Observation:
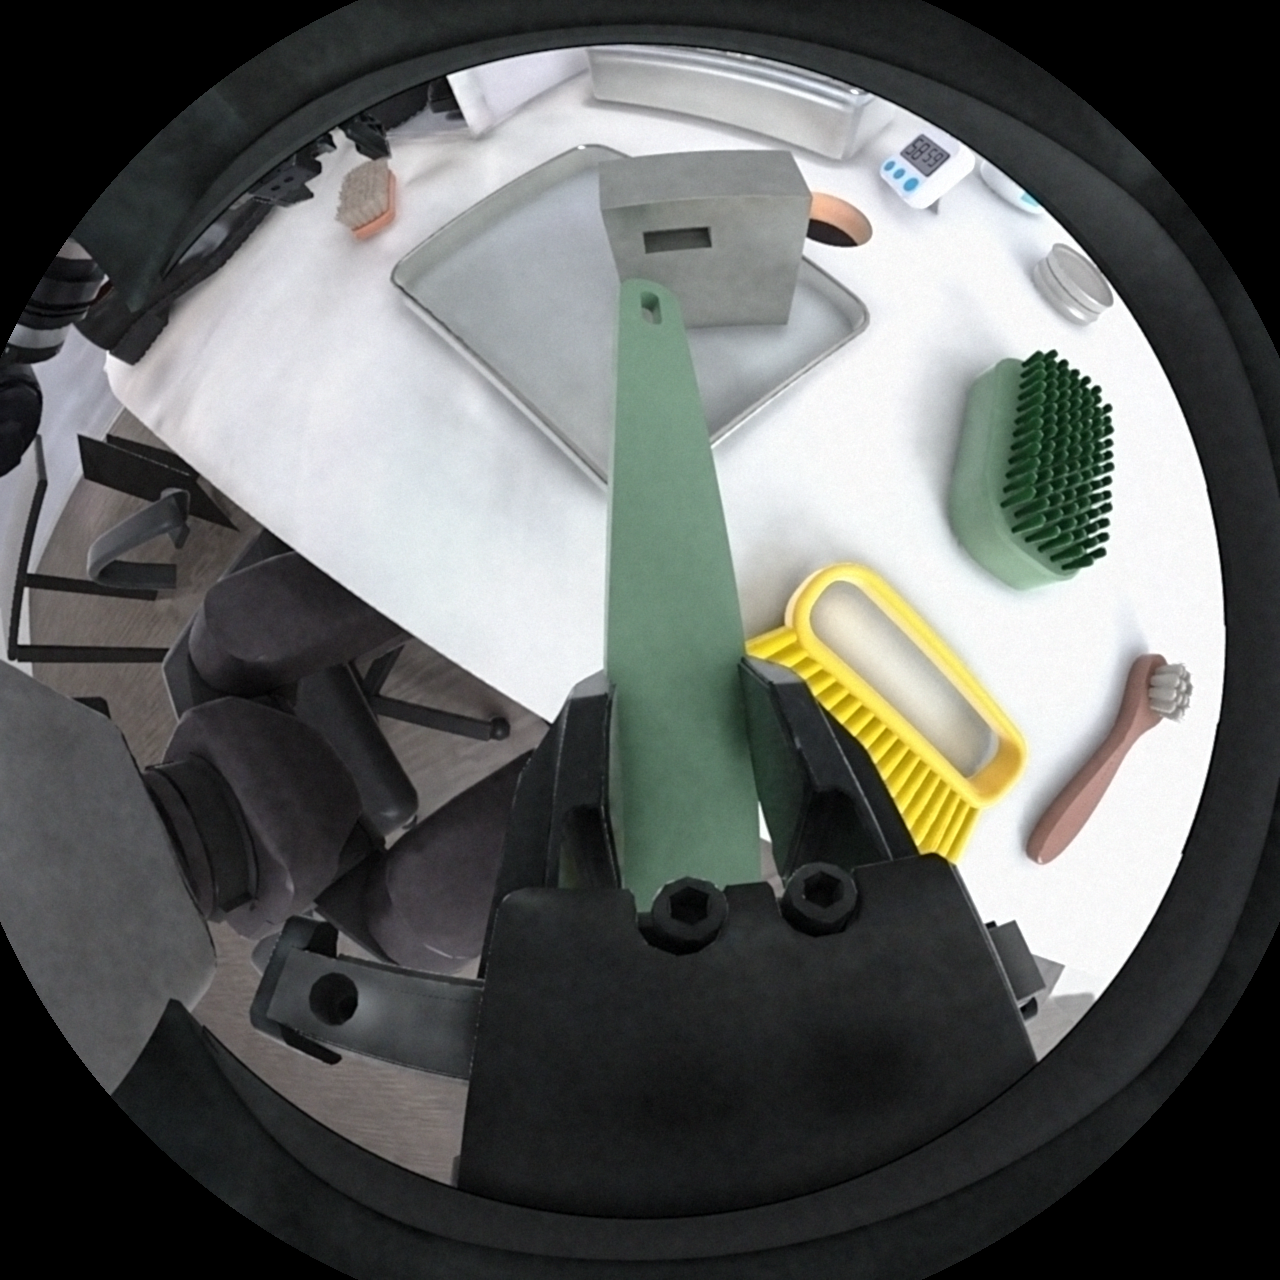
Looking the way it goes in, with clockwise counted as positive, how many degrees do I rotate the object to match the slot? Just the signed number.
-26
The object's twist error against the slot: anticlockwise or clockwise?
The twist error is clockwise.
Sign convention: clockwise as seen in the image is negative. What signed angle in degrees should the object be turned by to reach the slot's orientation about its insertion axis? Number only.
26
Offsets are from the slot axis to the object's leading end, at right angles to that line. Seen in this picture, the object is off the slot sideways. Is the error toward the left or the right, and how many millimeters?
Toward the left, 14.3 mm
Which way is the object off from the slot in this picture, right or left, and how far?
Left, 14.3 mm
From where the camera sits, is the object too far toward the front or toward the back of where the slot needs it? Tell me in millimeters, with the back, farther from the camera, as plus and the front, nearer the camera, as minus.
+4.3 mm
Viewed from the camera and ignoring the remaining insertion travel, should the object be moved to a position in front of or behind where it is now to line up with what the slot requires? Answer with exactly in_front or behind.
in_front
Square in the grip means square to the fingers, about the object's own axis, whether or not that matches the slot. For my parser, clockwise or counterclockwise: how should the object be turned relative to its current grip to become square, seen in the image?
counterclockwise
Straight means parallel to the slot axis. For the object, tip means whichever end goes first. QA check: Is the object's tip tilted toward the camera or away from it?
The tip is tilted 13° away from the camera.
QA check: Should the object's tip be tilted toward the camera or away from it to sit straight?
The tip should be tilted 13° toward the camera.
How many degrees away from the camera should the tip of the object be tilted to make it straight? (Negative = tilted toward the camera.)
-13°
